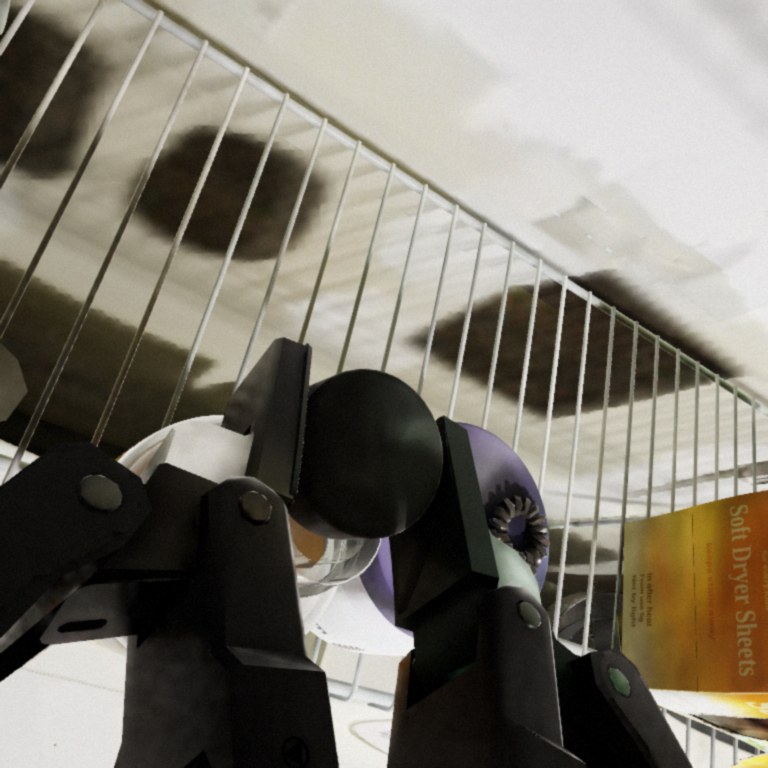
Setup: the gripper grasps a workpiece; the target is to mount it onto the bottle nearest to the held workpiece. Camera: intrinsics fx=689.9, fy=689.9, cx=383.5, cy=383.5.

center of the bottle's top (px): [334, 521]
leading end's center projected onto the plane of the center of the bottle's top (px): [318, 465]
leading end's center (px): [342, 458]
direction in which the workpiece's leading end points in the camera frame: [-0.50, 0.19, 0.85]
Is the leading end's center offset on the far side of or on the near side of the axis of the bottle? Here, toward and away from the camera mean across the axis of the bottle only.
near side
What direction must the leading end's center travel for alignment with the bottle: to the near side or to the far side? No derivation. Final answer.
far side
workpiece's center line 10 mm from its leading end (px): [368, 452]
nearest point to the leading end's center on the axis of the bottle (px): [359, 518]
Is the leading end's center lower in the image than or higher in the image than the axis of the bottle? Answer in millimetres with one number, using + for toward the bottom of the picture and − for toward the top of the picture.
-11.6
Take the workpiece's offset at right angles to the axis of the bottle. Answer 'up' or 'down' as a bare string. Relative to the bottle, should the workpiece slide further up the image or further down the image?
down
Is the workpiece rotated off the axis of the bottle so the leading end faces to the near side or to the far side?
far side
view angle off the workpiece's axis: 27°
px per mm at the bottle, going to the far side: 4.4
